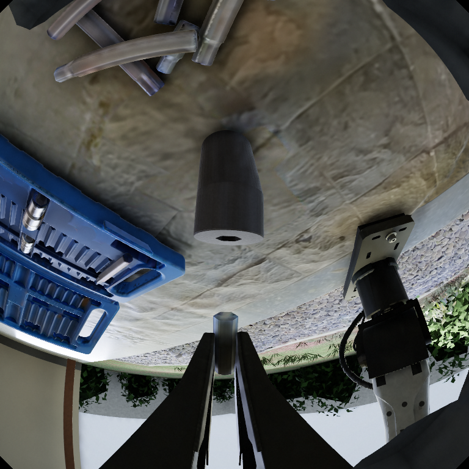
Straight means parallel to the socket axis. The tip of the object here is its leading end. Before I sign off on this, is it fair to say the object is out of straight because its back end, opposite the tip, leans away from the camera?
Yes
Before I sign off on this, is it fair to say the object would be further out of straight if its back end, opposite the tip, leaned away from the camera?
Yes
